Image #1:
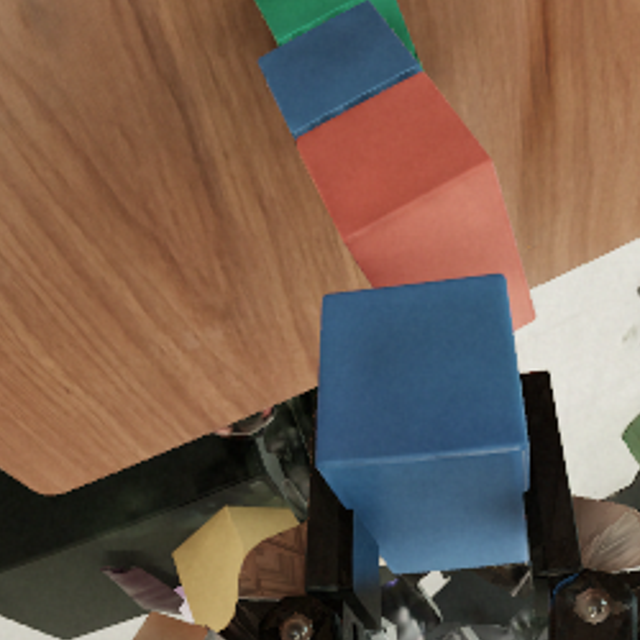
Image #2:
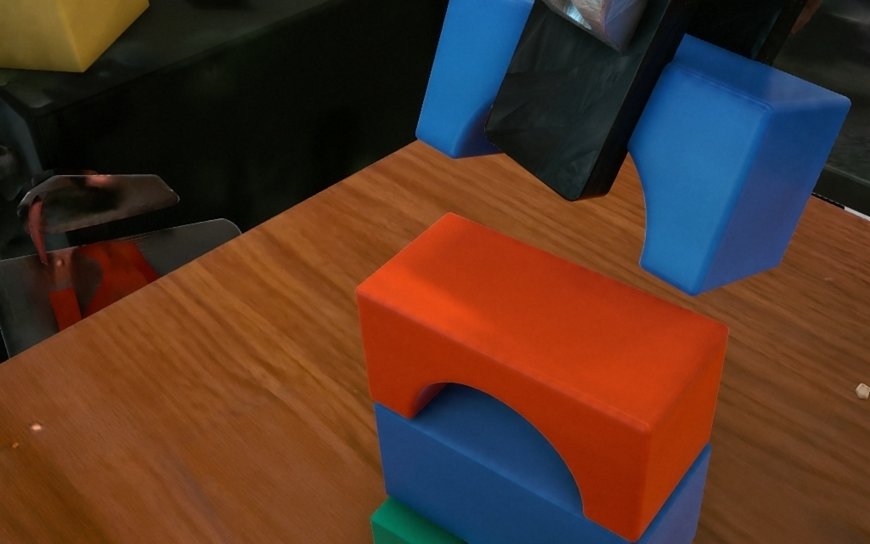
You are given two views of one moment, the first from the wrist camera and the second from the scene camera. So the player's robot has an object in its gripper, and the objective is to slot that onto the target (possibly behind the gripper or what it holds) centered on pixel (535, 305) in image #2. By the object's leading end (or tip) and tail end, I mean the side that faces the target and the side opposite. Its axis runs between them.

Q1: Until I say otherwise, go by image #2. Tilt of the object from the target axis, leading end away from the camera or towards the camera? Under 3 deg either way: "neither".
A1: Towards

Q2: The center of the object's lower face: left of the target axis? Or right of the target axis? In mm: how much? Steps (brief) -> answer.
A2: Leading end at (588, 201), target at (535, 305)
Gap along the axis ≈ 16.0 mm
Pushed straight on, it lands at (584, 273)
Its miss has a component of 48.2 px right
Scale that way ≈ 5.67 px/mm
Offset = 48.2 / 5.67 = 8.5 mm
Final answer: Right, 8.5 mm

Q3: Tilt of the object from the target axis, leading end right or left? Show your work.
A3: Leading end at (588, 201)
10 mm back along its center line: (607, 146)
If it were straight, that would be at (591, 151)
The difference has a component of 16.2 px right
At about 6.13 px/mm, that's 16.2 / 6.13 = 2.6 mm
Its tail end leans asin(2.6 / 10) = 15° that way, so its leading end points left
Final answer: Left

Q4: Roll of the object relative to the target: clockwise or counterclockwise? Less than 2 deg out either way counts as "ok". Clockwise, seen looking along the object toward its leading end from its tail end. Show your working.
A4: Across its leading end, its midline runs from (464, 132) to (739, 284)
Matched to the target, that would run from (450, 135) to (750, 278)
So it's rolled about 8° clockwise
Final answer: Clockwise

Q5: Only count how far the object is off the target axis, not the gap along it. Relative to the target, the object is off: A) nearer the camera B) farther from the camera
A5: B

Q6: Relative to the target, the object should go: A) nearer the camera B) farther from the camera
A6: A
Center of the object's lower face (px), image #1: (435, 376)
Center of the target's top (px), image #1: (458, 288)
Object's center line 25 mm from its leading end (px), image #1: (444, 502)
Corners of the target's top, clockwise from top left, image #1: (341, 243), (495, 158), (539, 319), (431, 381)
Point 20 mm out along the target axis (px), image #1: (505, 366)
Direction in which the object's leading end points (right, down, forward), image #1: [-0.07, -0.76, 0.65]
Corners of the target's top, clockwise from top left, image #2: (350, 287), (448, 207), (734, 323), (649, 433)
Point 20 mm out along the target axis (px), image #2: (536, 212)
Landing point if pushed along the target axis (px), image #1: (401, 312)
